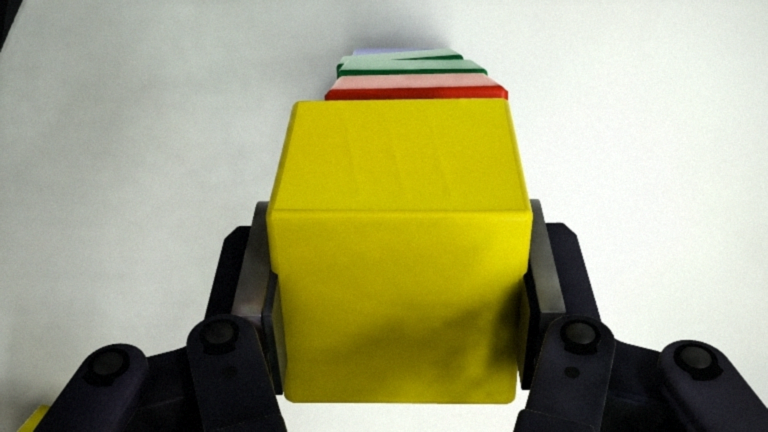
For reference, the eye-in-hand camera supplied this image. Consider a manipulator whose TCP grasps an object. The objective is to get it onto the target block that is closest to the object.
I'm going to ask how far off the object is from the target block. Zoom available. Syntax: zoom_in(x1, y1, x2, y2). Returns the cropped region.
zoom_in(160, 0, 570, 410)
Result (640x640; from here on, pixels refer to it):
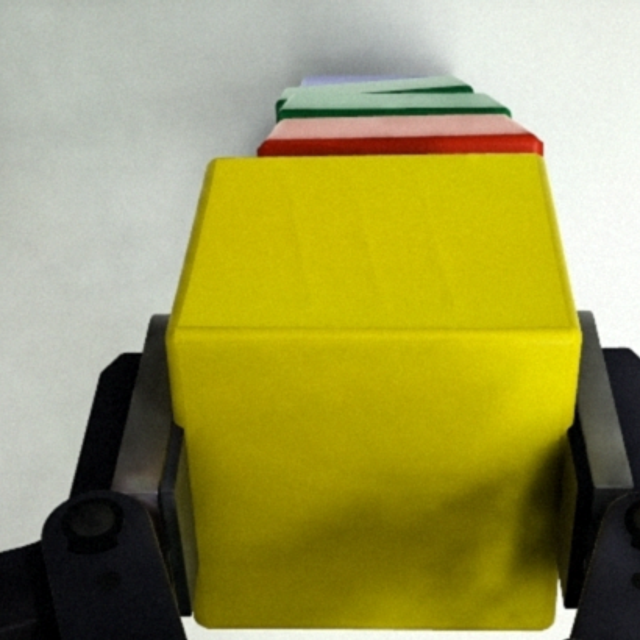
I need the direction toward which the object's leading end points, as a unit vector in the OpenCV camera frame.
[0.01, -0.55, 0.83]
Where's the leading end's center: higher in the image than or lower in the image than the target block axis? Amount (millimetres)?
2.3 mm higher
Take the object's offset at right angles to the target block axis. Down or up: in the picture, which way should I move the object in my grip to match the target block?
down
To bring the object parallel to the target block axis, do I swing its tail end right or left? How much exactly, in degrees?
0°
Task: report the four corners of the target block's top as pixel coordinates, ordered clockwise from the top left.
(254, 140), (544, 134), (541, 407), (265, 412)
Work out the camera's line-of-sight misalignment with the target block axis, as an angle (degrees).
12
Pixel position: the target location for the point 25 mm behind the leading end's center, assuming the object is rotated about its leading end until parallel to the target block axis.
(378, 332)
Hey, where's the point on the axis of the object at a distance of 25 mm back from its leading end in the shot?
(377, 387)
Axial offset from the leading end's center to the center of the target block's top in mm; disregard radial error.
Can't tell exactly from nearly end-on: probably 22 to 47 mm. A look from the side would help.
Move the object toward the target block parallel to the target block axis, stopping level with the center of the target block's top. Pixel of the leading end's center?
(374, 264)
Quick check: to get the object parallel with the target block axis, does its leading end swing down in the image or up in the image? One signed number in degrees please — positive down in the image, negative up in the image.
20
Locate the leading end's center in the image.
(376, 295)
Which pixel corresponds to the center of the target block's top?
(401, 277)
